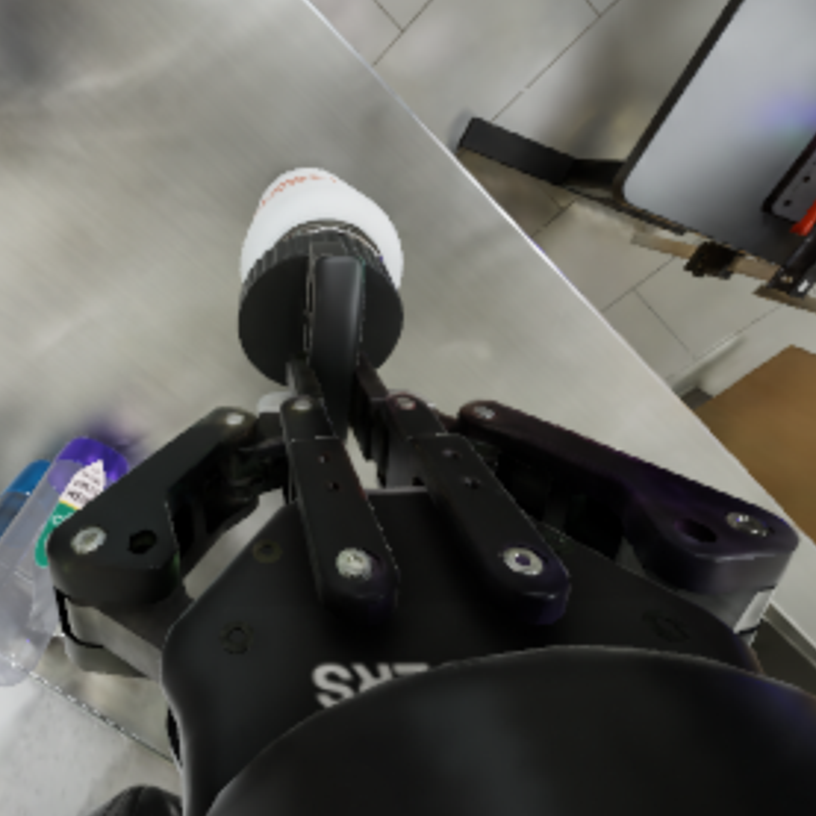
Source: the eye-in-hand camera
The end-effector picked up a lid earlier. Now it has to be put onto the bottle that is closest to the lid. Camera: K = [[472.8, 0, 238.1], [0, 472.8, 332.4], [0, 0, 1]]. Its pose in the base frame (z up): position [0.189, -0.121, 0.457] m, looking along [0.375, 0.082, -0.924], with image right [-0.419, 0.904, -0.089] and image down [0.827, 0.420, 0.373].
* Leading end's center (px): (315, 304)
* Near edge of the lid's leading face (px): (297, 234)
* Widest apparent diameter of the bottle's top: 123 px
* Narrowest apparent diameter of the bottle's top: 114 px
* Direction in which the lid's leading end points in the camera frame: [0.05, -0.53, 0.85]
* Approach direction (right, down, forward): [0.09, -0.37, 0.92]
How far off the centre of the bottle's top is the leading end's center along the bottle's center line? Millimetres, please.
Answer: Hard to tell at this size: probably 4 to 29 mm. A closer look would help.
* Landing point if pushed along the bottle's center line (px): (312, 290)
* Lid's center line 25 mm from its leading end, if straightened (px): (318, 324)
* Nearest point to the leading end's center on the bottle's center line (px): (328, 302)
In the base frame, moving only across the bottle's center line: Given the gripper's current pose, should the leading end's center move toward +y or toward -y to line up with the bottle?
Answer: +y
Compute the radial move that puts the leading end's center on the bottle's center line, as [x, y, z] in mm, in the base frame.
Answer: [-3.5, 5.0, 0.0]
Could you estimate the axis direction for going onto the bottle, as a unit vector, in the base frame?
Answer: [0.00, 0.00, -1.00]
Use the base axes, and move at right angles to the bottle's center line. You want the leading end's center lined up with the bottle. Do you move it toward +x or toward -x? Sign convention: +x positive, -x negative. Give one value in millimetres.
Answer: -3.5
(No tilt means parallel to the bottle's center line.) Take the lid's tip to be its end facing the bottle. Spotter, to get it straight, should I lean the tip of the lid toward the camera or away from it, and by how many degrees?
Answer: Away from the camera, 10°
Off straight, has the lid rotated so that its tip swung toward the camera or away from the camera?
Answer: Toward the camera
